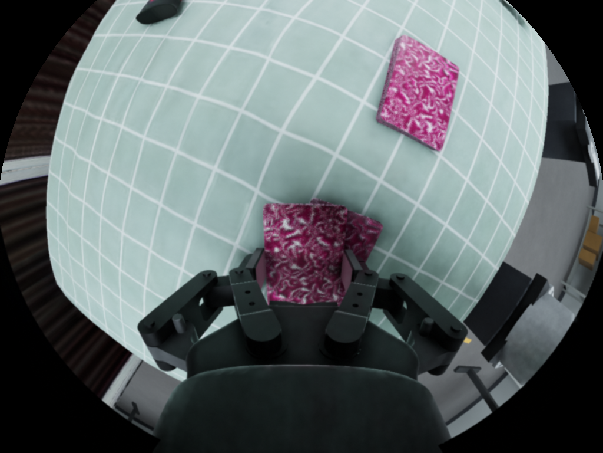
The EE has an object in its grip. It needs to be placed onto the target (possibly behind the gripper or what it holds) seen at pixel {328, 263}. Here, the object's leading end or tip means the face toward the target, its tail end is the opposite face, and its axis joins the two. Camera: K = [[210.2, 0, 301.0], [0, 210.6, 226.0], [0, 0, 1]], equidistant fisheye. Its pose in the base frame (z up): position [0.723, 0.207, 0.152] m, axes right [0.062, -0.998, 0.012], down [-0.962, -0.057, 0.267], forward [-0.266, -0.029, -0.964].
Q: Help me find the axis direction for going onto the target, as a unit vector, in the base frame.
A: [0.00, 0.00, -1.00]

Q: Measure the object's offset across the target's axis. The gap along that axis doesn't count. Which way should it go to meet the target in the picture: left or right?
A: Right

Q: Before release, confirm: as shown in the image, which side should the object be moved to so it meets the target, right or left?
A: Right

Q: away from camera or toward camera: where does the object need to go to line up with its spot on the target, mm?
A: away from camera, 6.7 mm

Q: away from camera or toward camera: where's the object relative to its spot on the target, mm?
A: toward camera, 6.7 mm

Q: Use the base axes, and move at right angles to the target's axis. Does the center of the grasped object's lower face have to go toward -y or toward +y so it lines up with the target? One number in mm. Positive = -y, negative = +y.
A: 19.3

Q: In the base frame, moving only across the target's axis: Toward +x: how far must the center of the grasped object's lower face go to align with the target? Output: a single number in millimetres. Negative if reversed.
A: -2.0

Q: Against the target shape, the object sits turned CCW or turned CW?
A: CCW

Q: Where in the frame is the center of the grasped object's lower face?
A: (303, 261)

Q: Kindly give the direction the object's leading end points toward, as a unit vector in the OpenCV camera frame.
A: [0.01, -0.27, 0.96]

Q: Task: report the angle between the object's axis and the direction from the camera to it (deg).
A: 25°

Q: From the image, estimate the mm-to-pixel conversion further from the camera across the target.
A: 1.1

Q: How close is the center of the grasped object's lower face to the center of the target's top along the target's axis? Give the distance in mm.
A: 3.2 mm

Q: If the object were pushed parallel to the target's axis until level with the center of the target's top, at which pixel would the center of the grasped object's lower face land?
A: (303, 260)

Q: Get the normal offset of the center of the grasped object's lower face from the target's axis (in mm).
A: 19.4 mm
